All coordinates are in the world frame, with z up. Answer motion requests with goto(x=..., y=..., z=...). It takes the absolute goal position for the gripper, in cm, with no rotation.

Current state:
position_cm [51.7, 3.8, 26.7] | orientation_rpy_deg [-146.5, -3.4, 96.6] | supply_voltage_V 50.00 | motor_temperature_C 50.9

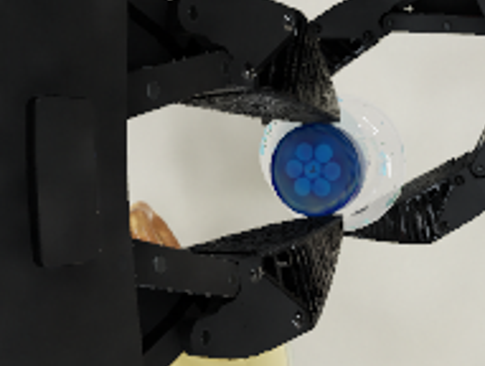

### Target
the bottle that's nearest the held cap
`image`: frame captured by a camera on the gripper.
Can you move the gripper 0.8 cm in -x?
goto(x=50.9, y=3.8, z=26.7)
